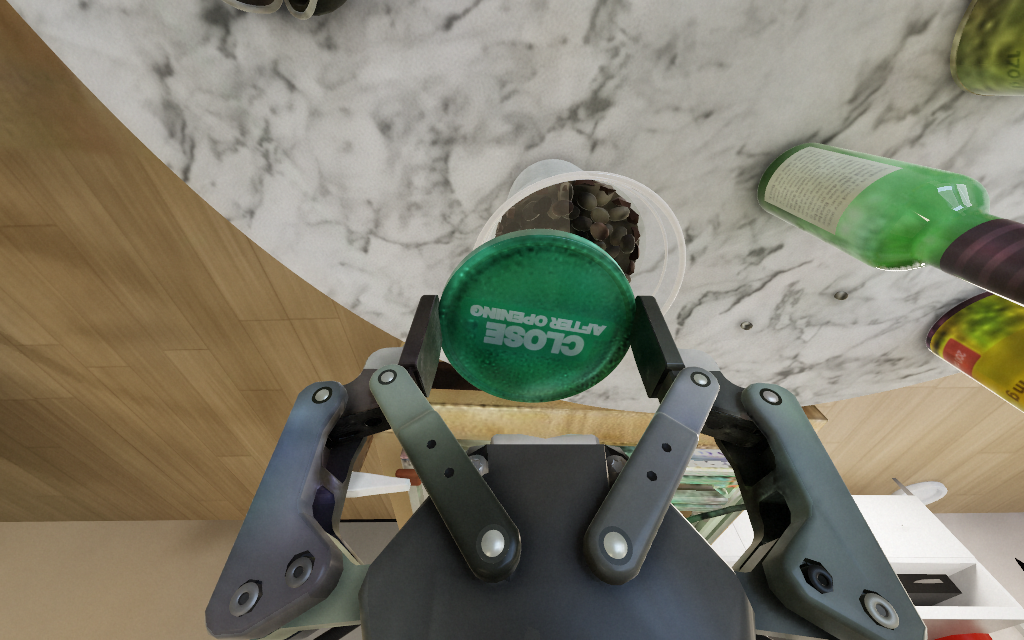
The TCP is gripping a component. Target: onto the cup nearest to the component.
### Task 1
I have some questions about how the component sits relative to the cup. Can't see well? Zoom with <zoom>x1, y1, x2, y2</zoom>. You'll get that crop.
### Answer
<zoom>290, 50, 850, 610</zoom>
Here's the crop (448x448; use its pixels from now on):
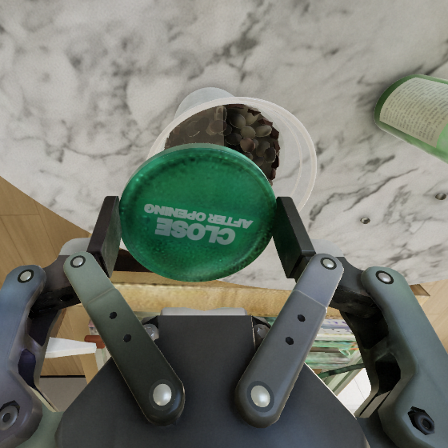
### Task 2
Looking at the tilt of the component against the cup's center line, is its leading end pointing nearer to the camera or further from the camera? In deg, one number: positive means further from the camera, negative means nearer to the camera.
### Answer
4
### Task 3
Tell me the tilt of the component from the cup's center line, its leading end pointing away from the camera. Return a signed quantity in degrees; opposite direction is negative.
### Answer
4
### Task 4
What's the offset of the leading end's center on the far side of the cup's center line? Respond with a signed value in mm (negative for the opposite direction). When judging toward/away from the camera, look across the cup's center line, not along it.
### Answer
9
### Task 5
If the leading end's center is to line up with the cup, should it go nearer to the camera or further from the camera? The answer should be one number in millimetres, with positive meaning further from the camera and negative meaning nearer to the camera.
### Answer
-9
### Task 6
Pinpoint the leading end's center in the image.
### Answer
[196, 218]
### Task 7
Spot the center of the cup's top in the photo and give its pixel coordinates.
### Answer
[228, 188]
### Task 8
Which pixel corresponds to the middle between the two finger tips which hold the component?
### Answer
[196, 194]
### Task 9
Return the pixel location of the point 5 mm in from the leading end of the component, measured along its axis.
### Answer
[196, 223]
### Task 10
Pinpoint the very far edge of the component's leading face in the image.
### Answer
[208, 273]
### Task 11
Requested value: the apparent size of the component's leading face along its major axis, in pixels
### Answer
155 px
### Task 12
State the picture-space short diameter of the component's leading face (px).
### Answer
131 px
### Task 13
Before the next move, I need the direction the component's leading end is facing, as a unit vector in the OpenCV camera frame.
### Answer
[0.01, -0.53, 0.85]
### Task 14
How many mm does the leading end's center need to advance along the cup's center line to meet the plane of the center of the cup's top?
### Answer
11 mm
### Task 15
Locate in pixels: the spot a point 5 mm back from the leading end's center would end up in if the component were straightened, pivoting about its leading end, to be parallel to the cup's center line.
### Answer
[196, 224]
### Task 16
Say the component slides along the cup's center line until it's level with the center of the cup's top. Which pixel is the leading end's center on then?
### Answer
[195, 207]
